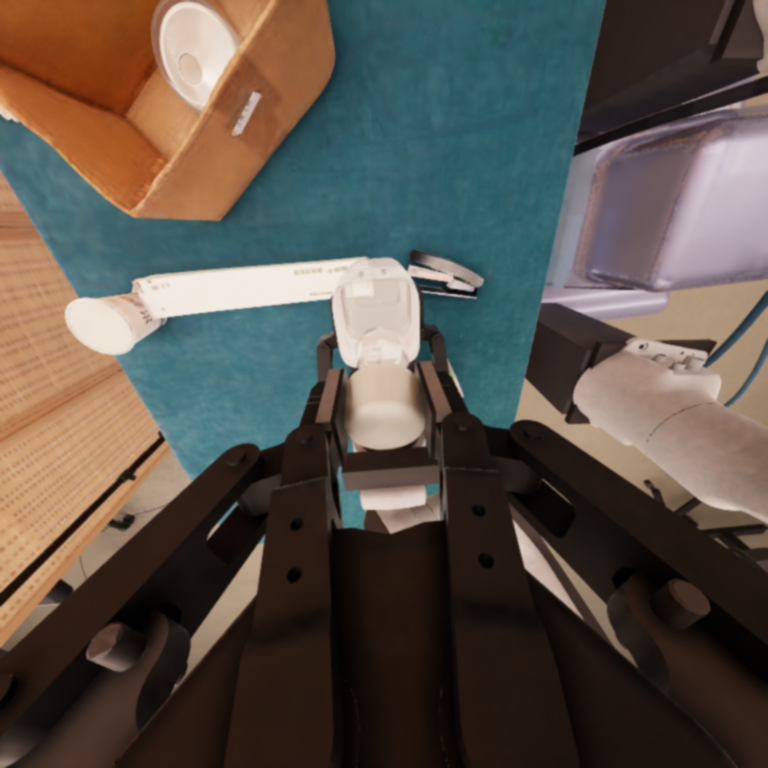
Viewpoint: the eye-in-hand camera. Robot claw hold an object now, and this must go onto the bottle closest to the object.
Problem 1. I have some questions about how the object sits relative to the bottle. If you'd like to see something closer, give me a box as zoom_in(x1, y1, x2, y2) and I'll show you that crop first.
zoom_in(270, 310, 420, 460)
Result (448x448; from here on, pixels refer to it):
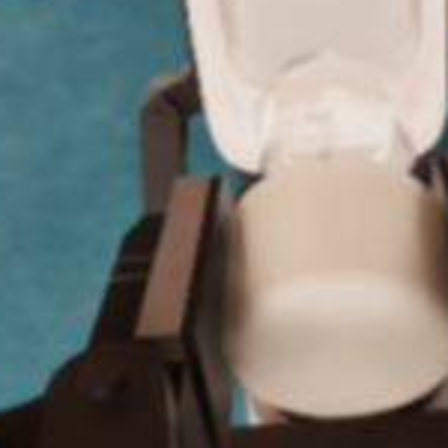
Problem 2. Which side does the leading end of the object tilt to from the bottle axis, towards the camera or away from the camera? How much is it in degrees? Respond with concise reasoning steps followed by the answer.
Leading end at x=336, y=239
20 mm back along its center line: x=343, y=352
If it were straight, that would be at x=341, y=321
The difference has a component of 35.3 px away from the camera
At about 6.2 px/mm, that's 35.3 / 6.2 = 5.7 mm
Its tail end leans asin(5.7 / 20) = 17° that way, so its leading end points towards the camera
=> towards, 17°
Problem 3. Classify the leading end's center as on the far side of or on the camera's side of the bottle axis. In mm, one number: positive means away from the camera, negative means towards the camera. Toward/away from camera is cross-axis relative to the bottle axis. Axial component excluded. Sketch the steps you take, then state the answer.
Leading end at x=336, y=239, bottle at x=337, y=162
Gap along the axis ≈ 19.3 mm
Pushed straight on, it lands at x=332, y=179
Its miss has a component of 16.2 px away from the camera
Scale that way ≈ 5.38 px/mm
Offset = 16.2 / 5.38 = 3.0 mm
=> 3.0
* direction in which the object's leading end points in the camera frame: [-0.05, -0.73, 0.69]
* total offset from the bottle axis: 3.2 mm
